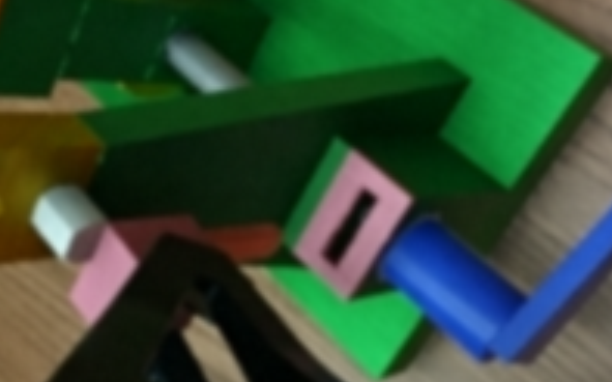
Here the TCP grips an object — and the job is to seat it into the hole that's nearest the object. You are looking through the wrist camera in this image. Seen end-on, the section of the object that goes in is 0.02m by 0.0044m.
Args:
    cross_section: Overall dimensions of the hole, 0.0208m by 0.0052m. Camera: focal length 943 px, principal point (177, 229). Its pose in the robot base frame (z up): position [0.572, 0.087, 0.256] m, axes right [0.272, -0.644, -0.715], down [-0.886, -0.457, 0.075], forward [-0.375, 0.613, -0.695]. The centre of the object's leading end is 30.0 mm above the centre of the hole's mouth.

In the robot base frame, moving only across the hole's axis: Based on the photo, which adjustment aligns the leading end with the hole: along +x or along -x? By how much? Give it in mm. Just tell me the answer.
5.9 mm +x

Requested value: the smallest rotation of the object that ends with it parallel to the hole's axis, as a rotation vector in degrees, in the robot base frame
[1, 1, 0]

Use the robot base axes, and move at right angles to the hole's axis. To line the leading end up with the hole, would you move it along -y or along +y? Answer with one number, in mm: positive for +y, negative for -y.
+0.9

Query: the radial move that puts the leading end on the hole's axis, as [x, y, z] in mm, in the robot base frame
[5.9, 0.9, 0.0]

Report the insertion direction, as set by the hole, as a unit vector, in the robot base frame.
[0.00, 0.00, -1.00]

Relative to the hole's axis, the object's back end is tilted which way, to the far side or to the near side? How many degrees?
1° to the far side

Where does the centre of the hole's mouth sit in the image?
(348, 226)

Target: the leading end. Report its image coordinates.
(263, 262)

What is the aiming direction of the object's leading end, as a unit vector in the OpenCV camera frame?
[0.73, -0.07, 0.68]

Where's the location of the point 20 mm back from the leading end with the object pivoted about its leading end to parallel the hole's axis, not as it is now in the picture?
(200, 271)

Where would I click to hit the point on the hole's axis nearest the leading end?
(268, 236)

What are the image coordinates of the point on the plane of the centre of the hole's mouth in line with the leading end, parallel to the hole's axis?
(343, 249)

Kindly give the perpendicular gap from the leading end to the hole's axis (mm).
5.9
